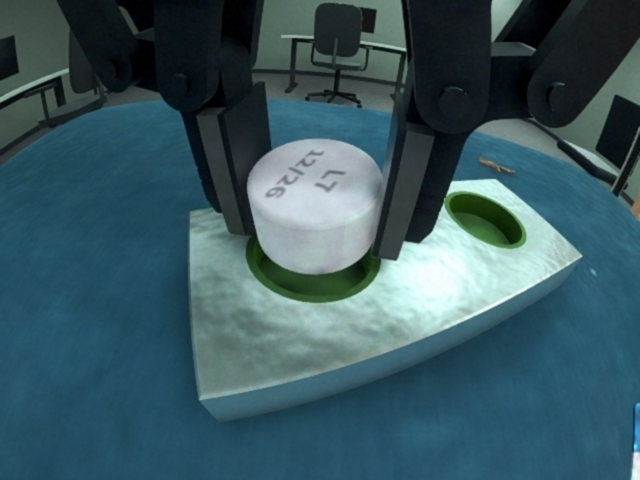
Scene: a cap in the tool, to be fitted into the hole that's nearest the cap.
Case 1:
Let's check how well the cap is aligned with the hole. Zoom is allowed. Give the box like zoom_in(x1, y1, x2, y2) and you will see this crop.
zoom_in(170, 100, 410, 340)
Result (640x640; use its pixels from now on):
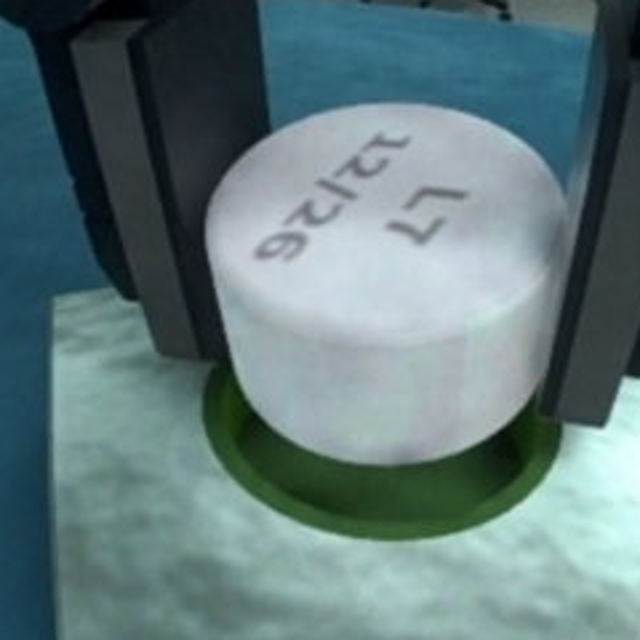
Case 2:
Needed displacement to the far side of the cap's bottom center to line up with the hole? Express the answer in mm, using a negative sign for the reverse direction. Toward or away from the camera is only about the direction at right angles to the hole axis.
-0.4
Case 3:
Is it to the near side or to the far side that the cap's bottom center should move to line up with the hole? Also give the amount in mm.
Near side, 0.4 mm
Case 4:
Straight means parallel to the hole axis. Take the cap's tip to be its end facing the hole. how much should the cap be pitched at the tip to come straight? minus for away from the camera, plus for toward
+12°
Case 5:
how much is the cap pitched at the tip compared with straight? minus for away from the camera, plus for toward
-12°
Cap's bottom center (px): (389, 330)
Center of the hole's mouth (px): (384, 395)
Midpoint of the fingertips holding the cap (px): (394, 286)
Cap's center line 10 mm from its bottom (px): (385, 259)
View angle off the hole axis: 48°
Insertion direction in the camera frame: [-0.08, 0.76, 0.65]
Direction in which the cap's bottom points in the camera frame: [0.02, 0.61, 0.79]
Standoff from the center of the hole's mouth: 8.5 mm
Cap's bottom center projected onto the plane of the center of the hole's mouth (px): (383, 392)
